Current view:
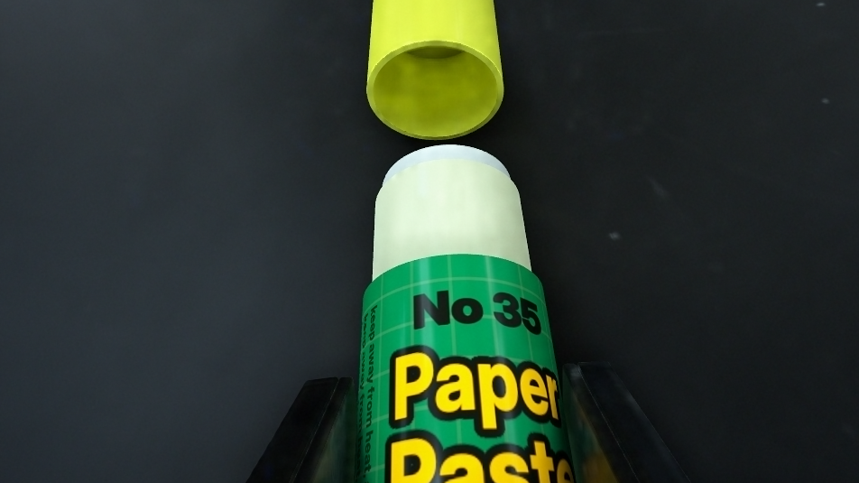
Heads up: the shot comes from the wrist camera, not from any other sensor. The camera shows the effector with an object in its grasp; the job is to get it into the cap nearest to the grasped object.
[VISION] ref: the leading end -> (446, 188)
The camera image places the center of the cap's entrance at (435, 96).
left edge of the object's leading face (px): (382, 190)
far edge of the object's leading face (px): (447, 225)
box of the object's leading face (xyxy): [382, 142, 510, 225]
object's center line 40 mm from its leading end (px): (459, 394)
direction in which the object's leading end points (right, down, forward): [-0.06, -0.82, 0.57]
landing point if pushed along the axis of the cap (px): (443, 87)
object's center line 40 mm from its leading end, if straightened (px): (454, 400)
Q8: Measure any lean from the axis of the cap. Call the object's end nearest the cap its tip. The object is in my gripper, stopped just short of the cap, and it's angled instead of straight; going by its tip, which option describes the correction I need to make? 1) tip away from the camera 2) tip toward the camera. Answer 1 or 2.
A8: 2
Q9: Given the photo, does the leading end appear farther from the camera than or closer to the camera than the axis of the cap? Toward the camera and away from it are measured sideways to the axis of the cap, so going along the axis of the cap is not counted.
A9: closer
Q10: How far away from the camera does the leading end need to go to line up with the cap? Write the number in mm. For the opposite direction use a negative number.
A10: 2.6
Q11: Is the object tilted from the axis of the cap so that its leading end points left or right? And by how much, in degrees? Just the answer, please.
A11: left, 1°
